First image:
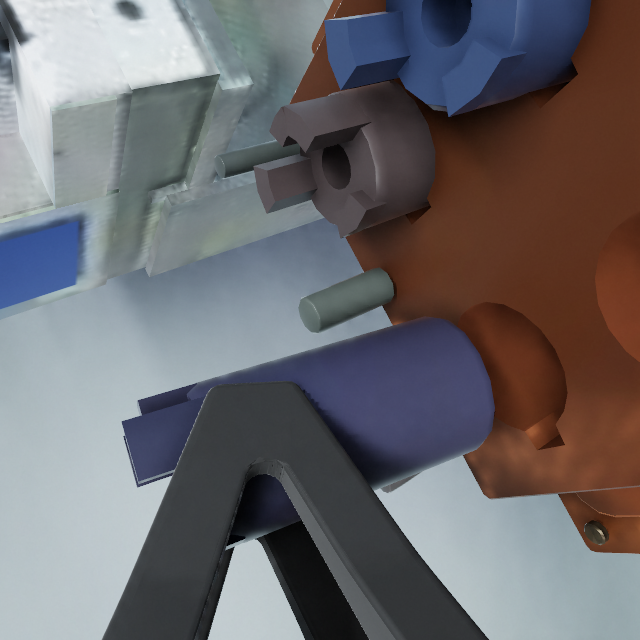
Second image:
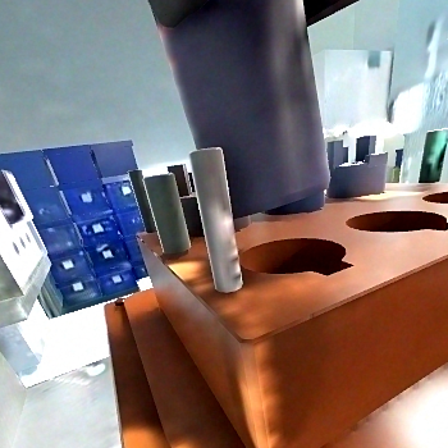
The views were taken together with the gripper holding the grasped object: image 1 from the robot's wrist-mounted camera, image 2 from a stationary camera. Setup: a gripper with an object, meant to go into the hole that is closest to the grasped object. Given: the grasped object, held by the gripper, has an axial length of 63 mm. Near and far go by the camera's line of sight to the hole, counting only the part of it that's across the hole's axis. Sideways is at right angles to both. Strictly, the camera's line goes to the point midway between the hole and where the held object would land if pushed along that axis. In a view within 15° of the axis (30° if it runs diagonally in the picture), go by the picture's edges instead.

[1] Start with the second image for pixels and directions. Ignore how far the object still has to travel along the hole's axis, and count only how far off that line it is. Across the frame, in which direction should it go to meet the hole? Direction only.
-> right
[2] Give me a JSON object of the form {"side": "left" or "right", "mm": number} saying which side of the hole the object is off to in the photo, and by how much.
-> {"side": "left", "mm": 4.8}
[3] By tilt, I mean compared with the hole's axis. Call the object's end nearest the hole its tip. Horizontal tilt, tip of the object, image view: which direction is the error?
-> Right
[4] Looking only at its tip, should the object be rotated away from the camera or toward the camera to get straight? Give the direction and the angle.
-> Away from the camera, 4°
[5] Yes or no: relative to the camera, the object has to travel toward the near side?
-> Yes
